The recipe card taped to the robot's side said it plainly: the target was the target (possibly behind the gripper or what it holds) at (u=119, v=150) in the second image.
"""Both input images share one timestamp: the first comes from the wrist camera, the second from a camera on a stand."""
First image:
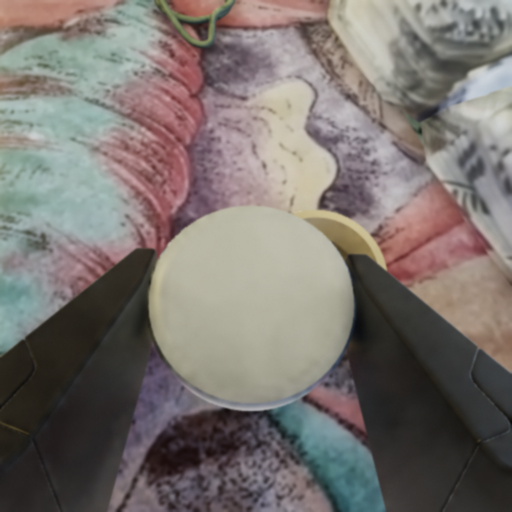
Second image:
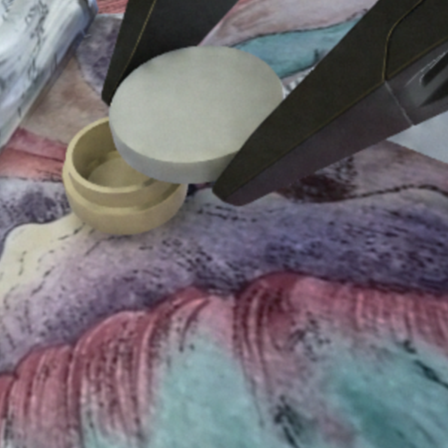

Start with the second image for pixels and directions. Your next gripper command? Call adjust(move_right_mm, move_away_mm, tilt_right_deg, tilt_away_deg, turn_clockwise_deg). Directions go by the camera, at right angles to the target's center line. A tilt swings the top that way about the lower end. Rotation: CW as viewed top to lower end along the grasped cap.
adjust(-19.4, 7.8, 4, 6, 0)
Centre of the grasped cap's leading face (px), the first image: (250, 308)
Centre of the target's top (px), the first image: (319, 274)
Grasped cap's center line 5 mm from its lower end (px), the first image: (251, 301)
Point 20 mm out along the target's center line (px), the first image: (339, 252)
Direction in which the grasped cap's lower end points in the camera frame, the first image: [-0.04, 0.38, 0.92]
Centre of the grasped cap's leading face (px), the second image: (191, 121)
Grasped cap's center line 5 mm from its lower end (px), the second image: (190, 108)
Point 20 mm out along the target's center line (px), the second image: (112, 100)
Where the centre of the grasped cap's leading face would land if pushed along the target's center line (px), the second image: (190, 164)
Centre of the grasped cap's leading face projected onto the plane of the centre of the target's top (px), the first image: (246, 319)

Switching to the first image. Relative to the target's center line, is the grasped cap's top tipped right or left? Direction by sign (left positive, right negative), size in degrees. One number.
+2

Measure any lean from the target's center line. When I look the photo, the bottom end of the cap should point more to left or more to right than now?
left

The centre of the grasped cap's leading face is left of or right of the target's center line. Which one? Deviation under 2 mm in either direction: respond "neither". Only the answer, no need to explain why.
Left

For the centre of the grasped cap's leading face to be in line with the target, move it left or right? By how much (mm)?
Right, 17.7 mm
